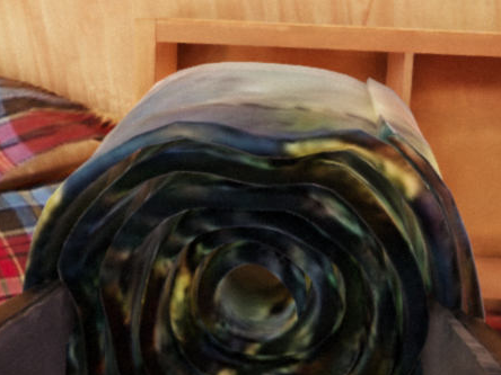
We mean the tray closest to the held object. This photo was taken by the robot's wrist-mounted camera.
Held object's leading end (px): [271, 211]
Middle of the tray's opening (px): [275, 170]
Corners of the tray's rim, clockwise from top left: [155, 40], [406, 51], [389, 294], [150, 282]
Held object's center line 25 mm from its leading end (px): [265, 253]
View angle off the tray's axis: 12°
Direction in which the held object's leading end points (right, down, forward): [0.05, -0.28, 0.96]
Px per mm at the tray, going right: 3.0
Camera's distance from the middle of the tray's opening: 24.7 cm
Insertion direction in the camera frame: [0.02, -0.15, 0.99]
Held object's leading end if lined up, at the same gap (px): [269, 211]
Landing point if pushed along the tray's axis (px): [276, 169]
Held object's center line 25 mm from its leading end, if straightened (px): [267, 239]
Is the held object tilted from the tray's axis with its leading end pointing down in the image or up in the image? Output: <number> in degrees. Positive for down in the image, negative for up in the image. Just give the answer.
-8
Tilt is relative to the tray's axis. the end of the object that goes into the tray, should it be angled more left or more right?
left
